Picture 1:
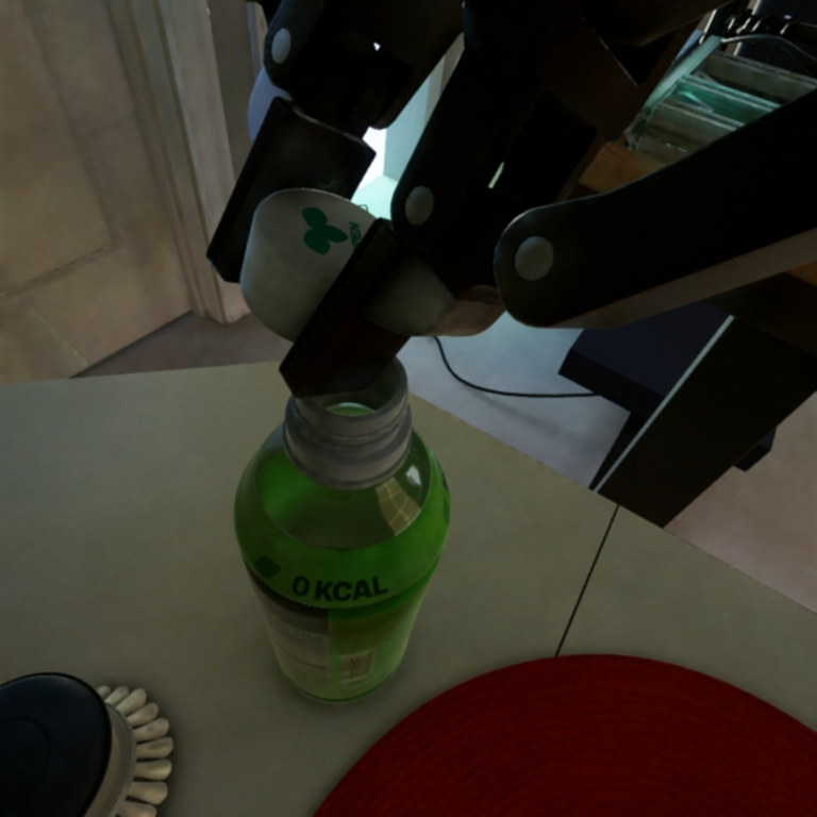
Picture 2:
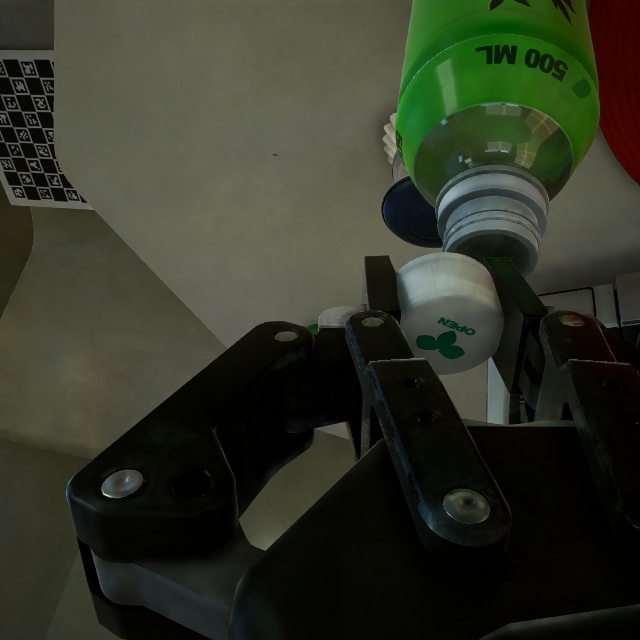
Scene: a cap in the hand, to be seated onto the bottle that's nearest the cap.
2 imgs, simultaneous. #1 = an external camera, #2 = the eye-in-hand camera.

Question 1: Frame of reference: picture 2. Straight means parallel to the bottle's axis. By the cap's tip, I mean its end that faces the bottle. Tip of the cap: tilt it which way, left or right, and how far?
11.1° to the right

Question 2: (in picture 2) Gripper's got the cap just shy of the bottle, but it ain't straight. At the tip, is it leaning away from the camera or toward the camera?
Away

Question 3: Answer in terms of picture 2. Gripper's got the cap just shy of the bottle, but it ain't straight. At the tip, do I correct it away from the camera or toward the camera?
Toward

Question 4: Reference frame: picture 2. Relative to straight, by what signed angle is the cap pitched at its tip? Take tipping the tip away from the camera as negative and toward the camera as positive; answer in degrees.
-12.8°

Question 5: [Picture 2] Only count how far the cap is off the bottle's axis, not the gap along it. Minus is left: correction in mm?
13.7 mm

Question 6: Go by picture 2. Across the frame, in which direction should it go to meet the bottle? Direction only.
right

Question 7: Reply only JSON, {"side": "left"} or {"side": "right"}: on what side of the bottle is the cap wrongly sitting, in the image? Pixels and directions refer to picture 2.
{"side": "left"}
